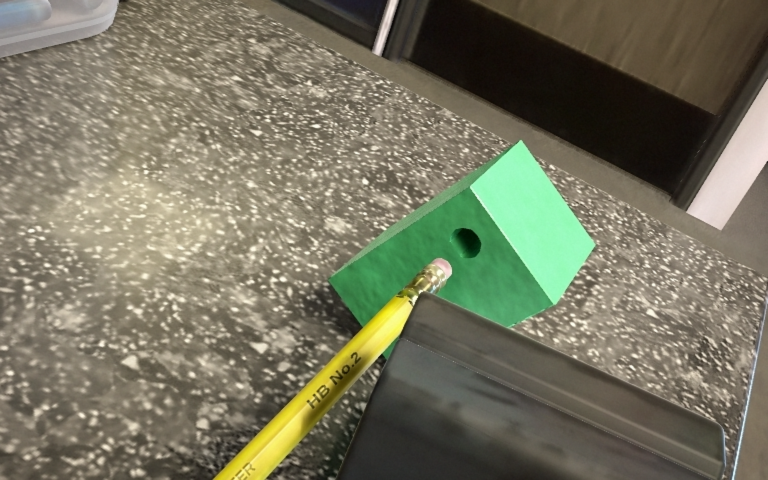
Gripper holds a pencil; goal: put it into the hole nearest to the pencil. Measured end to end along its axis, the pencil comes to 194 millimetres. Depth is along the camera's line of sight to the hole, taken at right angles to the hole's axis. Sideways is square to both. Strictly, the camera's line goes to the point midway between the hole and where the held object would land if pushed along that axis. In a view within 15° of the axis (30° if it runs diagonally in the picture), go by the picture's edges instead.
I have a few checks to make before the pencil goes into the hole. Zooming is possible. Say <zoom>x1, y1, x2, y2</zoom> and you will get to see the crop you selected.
<zoom>370, 190, 500, 320</zoom>
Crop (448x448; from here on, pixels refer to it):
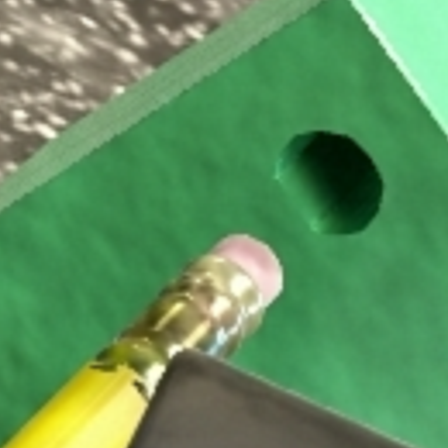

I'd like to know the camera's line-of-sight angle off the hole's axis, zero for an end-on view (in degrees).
34 deg

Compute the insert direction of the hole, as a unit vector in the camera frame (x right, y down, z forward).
[0.46, -0.40, 0.79]

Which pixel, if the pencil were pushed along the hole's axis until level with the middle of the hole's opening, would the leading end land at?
(332, 181)

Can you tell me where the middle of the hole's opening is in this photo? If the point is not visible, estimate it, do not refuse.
(328, 183)

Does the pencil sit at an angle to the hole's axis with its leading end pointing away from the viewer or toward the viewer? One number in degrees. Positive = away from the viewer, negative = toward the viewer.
-9

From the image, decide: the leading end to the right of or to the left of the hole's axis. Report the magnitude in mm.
0 mm

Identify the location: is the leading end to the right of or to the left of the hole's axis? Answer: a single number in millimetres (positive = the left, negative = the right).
0

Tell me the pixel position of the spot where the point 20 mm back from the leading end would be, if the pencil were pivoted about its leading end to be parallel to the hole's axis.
(140, 379)

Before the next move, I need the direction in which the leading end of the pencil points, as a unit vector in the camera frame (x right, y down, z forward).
[0.54, -0.49, 0.68]

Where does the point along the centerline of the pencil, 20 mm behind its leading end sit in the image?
(119, 402)

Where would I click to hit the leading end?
(252, 264)

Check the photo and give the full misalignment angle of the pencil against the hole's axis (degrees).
9 deg
